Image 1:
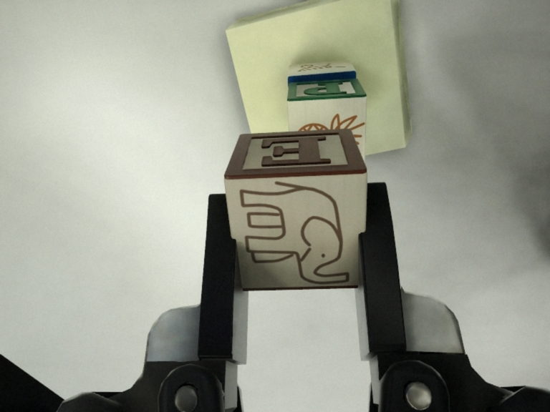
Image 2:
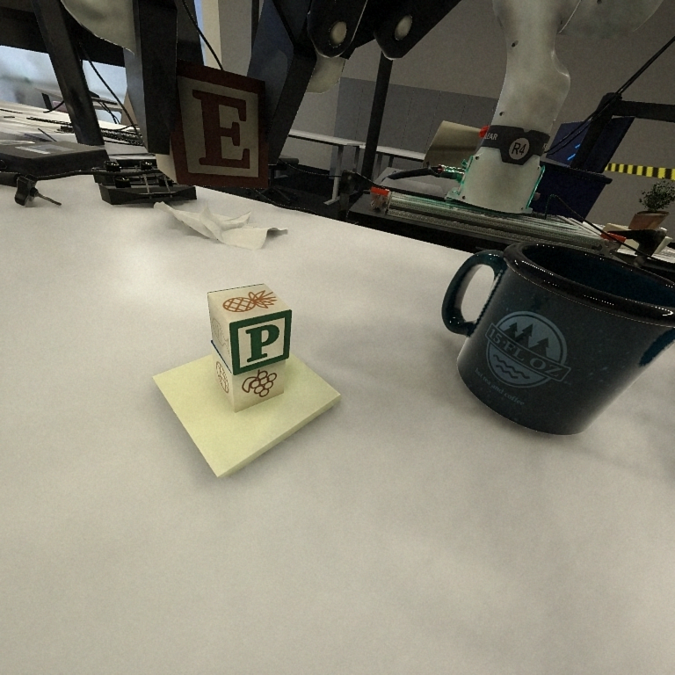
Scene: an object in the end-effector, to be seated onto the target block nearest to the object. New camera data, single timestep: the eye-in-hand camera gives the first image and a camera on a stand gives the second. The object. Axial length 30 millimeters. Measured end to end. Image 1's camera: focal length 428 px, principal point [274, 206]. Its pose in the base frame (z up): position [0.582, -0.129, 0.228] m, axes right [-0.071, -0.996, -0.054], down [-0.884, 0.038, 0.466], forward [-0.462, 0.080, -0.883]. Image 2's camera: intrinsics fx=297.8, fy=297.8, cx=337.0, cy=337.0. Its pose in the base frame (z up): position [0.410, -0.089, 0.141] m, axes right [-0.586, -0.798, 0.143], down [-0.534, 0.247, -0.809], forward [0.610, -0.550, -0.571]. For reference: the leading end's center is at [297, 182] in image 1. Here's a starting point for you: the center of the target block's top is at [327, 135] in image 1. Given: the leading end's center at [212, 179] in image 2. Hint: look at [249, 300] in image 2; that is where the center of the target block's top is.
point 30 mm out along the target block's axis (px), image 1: [332, 165]
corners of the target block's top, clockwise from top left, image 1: [286, 98], [367, 94], [365, 169], [290, 172]
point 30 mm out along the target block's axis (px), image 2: [247, 236]
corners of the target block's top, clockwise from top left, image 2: [206, 291], [265, 282], [293, 309], [229, 323]
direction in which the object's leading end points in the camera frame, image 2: [-0.14, 0.82, 0.55]
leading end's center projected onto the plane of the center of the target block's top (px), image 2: [222, 301]
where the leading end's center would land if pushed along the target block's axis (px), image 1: [298, 127]

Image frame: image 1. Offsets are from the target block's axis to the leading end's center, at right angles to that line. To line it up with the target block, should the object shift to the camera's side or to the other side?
the other side

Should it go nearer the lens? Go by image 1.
No
